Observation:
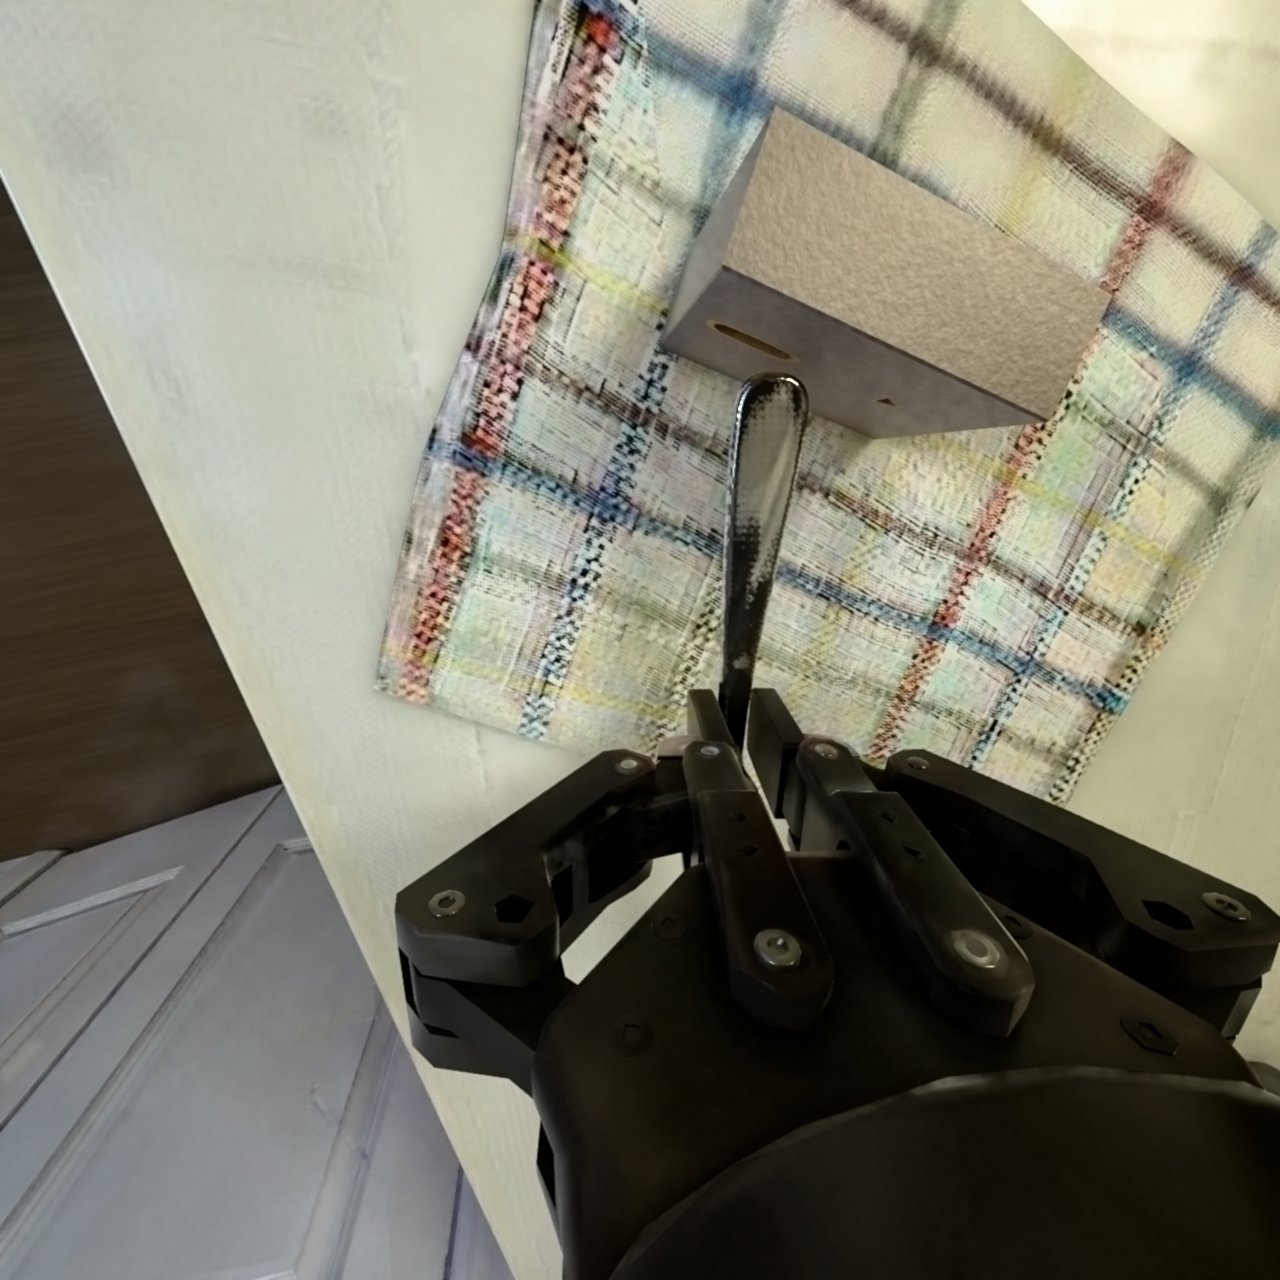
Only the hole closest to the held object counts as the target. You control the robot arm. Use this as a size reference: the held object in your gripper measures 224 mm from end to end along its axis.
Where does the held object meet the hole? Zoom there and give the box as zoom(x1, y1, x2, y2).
zoom(560, 270, 1020, 730)
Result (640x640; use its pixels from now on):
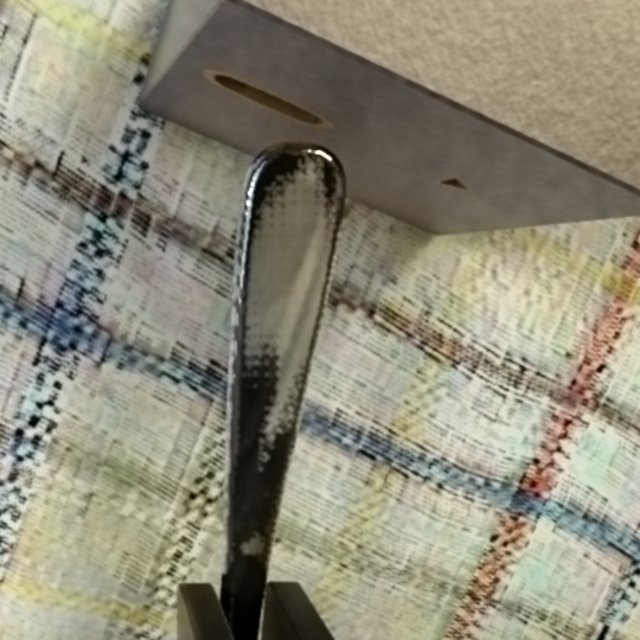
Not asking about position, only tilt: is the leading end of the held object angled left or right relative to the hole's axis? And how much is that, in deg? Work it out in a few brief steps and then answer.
Leading end at (301, 141)
50 mm back along its center line: (264, 421)
If it were straight, that would be at (199, 413)
The difference has a component of 65.4 px right
At about 5.16 px/mm, that's 65.4 / 5.16 = 12.7 mm
Its tail end leans asin(12.7 / 50) = 15° that way, so its leading end points left
Final answer: 15° left
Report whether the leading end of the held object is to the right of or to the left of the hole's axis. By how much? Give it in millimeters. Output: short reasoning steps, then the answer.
Leading end at (301, 141), hole at (268, 100)
Gap along the axis ≈ 4.0 mm
Pushed straight in, it lands at (310, 117)
Its miss has a component of 45.3 px right
Scale that way ≈ 5.81 px/mm
Offset = 45.3 / 5.81 = 7.8 mm
Final answer: 7.8 mm right
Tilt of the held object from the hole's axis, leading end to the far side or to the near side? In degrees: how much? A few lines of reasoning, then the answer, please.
If it were straight, the held object would be seen about 75° from end-on
It's seen about 85° from end-on
Its tail end leans 85 - 75 = 10° to the far side, so its leading end points to the near side
Final answer: 10° to the near side
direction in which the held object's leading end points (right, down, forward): [0.06, -0.93, -0.37]
